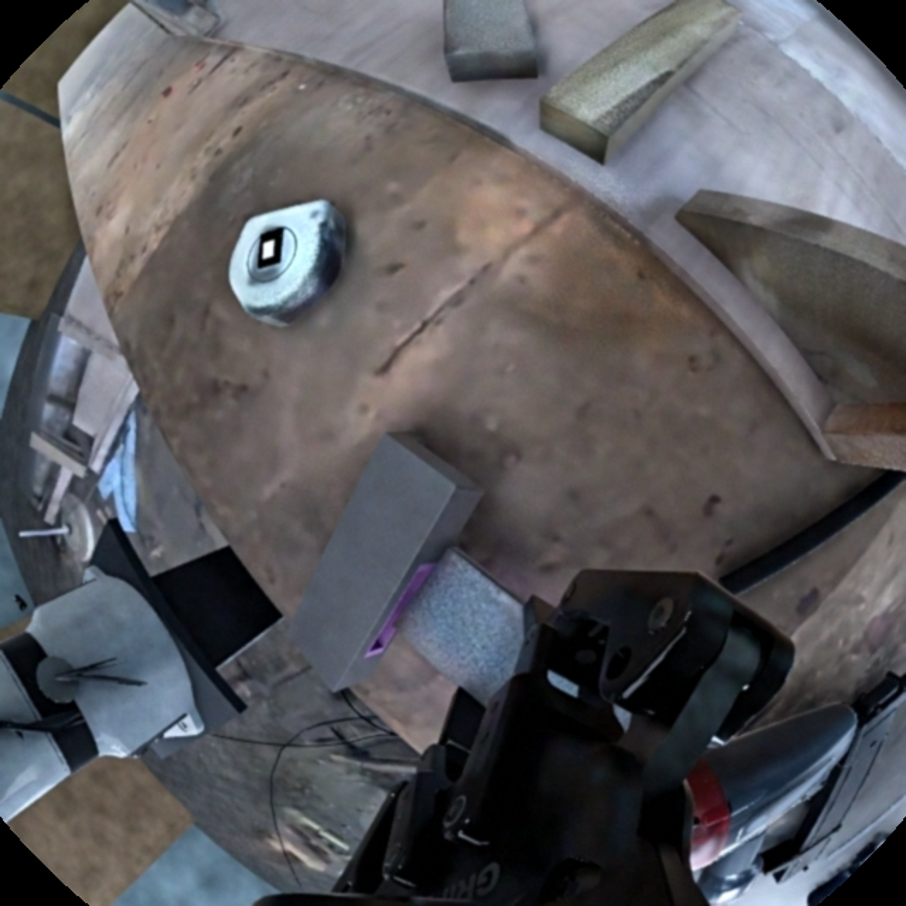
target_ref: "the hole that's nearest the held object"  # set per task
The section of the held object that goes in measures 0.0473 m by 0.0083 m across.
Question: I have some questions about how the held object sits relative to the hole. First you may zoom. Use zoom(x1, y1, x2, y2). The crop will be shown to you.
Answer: zoom(290, 480, 560, 750)
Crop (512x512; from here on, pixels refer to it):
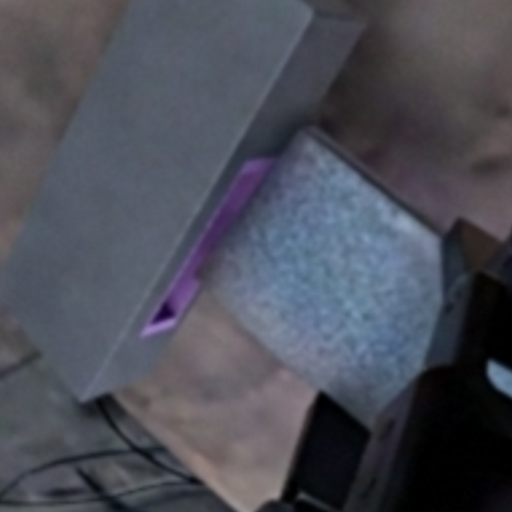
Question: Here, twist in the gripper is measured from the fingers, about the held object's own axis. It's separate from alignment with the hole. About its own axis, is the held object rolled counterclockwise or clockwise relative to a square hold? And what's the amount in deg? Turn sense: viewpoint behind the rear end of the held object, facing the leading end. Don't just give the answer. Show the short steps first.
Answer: Across its leading end, its midline runs from (201, 274) to (304, 122)
Square in the fingers, that would run from (201, 273) to (304, 122)
So it's rolled about 0°
=> 0°
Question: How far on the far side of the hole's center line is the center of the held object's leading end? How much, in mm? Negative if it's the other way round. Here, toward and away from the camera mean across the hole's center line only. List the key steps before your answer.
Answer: Leading end at (250, 202), hole at (206, 252)
Gap along the axis ≈ 0.2 mm
Pushed straight in, it lands at (249, 201)
Its miss has a component of 4.5 px towards the camera
Scale that way ≈ 1.58 px/mm
Offset = 4.5 / 1.58 = 2.8 mm
=> -2.8
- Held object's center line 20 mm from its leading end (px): (312, 257)
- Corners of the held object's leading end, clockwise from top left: (295, 122), (312, 123), (210, 271), (191, 276)
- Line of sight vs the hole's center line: 68°
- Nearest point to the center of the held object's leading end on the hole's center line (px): (206, 252)
